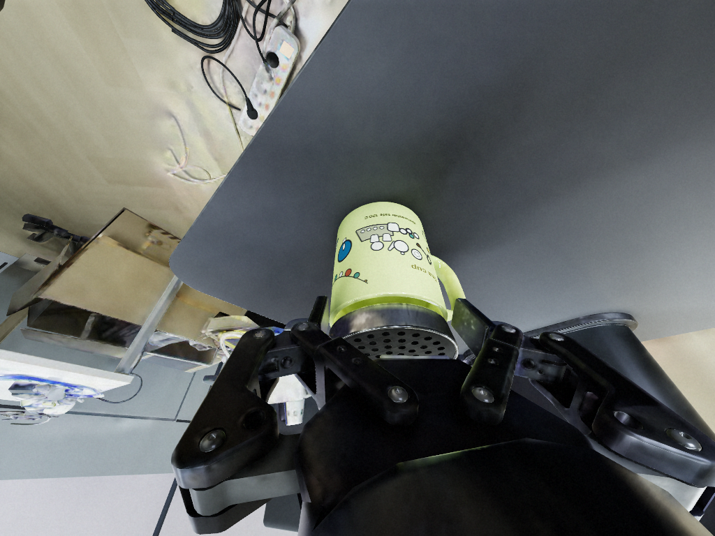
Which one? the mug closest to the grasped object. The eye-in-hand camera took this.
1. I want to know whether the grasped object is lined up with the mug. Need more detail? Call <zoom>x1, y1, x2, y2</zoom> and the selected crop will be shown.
<zoom>250, 210, 470, 430</zoom>
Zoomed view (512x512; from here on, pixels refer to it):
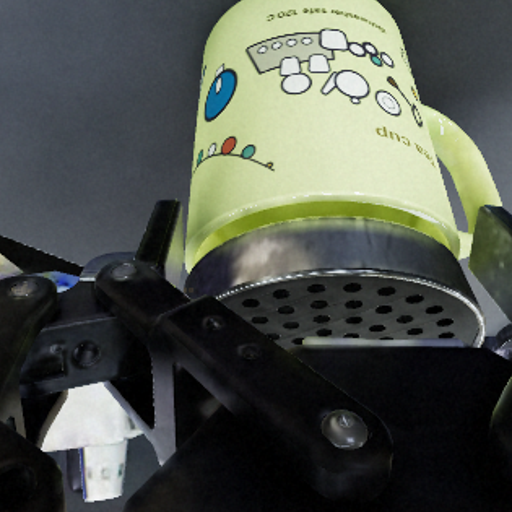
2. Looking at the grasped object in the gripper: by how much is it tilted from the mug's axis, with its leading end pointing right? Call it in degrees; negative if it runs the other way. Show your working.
Leading end at (320, 293)
10 mm back along its center line: (324, 323)
If it were straight, that would be at (323, 324)
The difference has a component of 0.6 px right
At about 3.33 px/mm, that's 0.6 / 3.33 = 0.2 mm
Its tail end leans asin(0.2 / 10) = 1° that way, so its leading end points left
Final answer: -1
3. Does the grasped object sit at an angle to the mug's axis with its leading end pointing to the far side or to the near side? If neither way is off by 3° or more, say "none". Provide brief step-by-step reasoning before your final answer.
If it were straight, the grasped object would be seen about 67° from end-on
It's seen about 63° from end-on
Its tail end leans 67 - 63 = 4° to the near side, so its leading end points to the far side
Final answer: Far side
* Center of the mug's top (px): (321, 268)
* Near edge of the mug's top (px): (314, 194)
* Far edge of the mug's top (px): (325, 318)
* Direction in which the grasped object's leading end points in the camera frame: [-0.01, -0.72, 0.70]
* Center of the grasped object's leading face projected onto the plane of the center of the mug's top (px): (318, 274)
